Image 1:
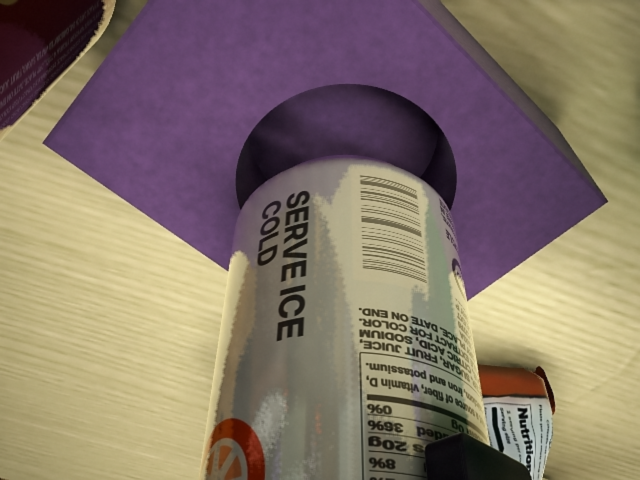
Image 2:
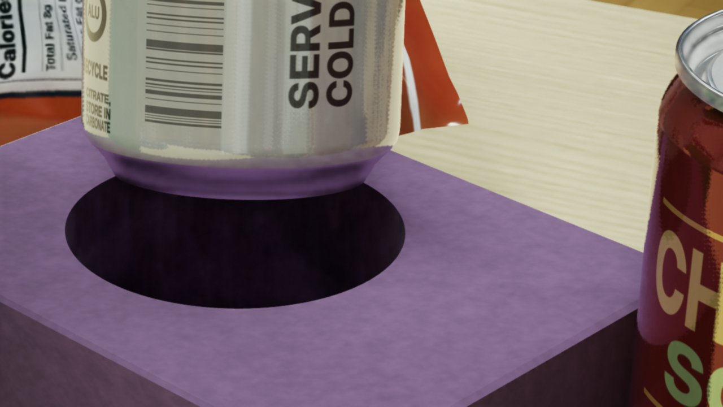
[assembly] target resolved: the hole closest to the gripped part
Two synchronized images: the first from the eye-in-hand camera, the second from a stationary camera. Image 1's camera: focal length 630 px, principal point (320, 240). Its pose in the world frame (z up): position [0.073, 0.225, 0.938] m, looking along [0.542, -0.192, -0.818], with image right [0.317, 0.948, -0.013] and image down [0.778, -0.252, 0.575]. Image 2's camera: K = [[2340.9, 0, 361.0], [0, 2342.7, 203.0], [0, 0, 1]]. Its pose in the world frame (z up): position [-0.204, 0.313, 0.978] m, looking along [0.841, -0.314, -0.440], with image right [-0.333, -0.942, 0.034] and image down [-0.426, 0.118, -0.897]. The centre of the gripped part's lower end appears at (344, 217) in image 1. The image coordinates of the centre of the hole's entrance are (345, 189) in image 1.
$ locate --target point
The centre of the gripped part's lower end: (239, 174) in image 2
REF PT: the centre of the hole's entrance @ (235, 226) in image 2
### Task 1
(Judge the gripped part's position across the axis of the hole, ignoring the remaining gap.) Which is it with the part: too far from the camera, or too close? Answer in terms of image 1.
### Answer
Too far from the camera, 3.6 mm.

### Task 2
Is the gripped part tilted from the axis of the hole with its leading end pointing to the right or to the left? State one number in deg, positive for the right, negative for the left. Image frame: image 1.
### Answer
+1

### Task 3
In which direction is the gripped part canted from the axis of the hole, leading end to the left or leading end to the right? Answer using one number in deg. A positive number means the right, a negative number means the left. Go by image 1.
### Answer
+1

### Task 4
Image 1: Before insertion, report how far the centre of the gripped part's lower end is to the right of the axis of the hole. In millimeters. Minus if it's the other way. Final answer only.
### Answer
-0.7

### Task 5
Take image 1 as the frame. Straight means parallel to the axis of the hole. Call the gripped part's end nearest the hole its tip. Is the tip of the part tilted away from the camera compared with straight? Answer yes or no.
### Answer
no

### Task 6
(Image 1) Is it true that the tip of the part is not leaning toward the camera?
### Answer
No

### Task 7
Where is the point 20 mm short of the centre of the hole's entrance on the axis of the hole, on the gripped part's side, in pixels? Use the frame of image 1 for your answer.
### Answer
(347, 229)

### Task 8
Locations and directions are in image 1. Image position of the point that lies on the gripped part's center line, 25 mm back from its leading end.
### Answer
(344, 291)

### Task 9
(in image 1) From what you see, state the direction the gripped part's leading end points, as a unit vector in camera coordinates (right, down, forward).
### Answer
[0.02, -0.76, 0.65]

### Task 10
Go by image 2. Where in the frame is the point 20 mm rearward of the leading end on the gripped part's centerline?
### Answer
(242, 65)

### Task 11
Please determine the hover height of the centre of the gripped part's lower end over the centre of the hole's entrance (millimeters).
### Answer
8.7

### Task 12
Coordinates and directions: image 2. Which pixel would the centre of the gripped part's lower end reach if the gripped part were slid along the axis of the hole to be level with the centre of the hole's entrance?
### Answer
(239, 217)

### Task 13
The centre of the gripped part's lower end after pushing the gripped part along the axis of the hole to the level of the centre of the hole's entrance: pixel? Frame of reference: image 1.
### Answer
(343, 200)
